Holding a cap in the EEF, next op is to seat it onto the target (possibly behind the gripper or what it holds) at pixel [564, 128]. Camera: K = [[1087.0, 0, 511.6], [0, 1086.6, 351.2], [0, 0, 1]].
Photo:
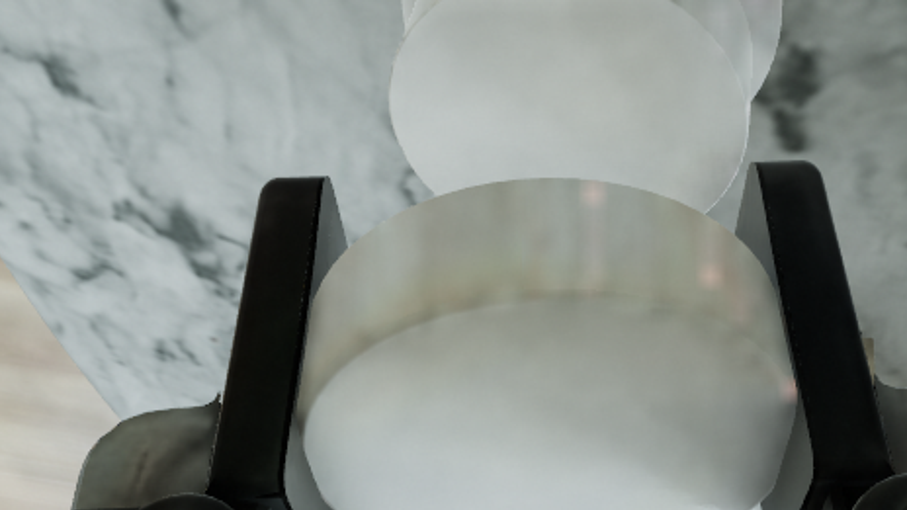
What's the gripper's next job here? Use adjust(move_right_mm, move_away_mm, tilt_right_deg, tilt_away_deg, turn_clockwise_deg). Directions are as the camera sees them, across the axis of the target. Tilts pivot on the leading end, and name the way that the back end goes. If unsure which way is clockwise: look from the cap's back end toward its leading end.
adjust(-2.6, -4.5, -10, 2, 0)
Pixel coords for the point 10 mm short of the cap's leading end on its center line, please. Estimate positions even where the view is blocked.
(546, 434)
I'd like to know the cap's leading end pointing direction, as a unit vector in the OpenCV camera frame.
[-0.01, -0.78, 0.63]
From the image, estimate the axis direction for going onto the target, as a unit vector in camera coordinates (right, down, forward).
[0.17, -0.78, 0.61]
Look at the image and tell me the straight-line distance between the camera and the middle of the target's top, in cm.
12.4 cm
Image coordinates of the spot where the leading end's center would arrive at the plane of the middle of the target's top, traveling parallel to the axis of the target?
(580, 162)
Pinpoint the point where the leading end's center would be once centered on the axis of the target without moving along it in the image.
(523, 317)
